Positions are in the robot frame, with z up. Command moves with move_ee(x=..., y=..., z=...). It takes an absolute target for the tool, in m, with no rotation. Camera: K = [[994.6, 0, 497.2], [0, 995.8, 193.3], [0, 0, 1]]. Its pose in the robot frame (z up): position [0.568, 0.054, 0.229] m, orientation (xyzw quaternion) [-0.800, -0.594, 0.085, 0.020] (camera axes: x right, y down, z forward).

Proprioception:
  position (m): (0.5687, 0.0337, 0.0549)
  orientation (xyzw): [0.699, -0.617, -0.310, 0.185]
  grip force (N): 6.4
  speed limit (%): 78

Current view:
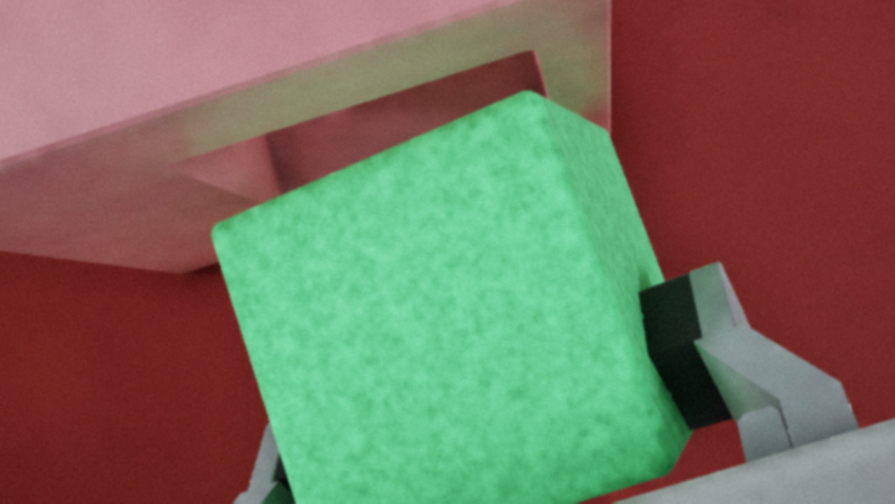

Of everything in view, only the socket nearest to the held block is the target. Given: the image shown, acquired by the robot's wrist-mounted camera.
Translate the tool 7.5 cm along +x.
move_ee(x=0.6437, y=0.0337, z=0.0549)
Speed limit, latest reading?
78%
